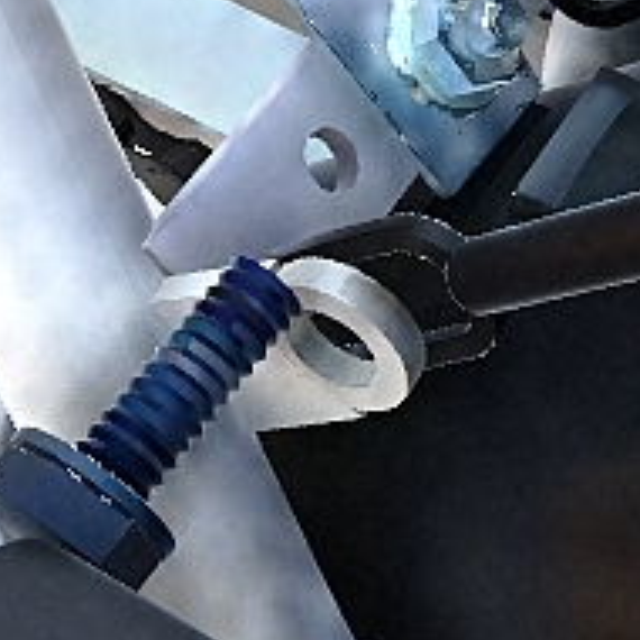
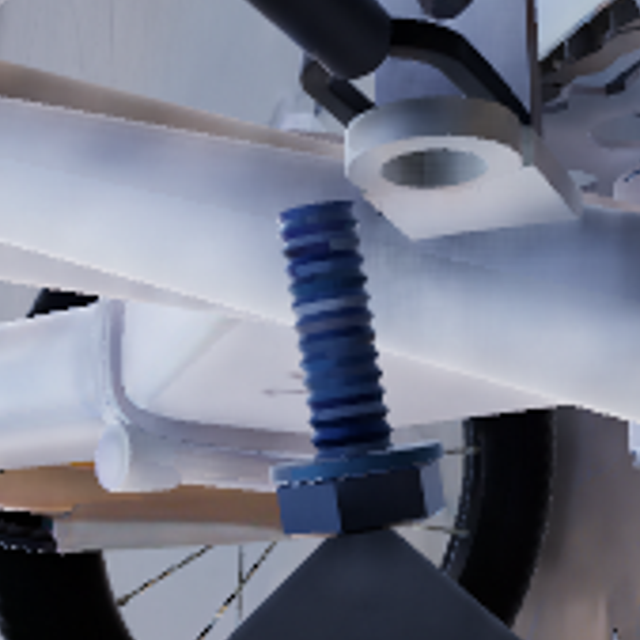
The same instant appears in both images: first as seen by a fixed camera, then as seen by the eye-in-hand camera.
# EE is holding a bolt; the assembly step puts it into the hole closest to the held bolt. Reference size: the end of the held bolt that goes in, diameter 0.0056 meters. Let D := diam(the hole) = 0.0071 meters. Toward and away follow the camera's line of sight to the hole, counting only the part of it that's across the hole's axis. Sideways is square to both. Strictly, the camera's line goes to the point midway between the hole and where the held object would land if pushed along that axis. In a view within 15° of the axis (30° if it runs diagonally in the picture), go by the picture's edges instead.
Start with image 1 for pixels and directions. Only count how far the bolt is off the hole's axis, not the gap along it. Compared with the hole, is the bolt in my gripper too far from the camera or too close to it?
It's too close to the camera.

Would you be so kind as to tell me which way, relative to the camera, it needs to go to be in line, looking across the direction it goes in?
Away from the camera

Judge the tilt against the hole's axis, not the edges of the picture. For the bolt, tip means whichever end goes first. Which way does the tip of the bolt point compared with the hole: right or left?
Right

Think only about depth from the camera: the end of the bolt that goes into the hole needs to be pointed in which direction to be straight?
Away from the camera

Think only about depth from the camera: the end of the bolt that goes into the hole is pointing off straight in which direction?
Toward the camera

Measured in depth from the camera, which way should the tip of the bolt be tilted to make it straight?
Away from the camera

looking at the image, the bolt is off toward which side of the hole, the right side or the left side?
the left side

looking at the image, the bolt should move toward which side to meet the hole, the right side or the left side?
the right side
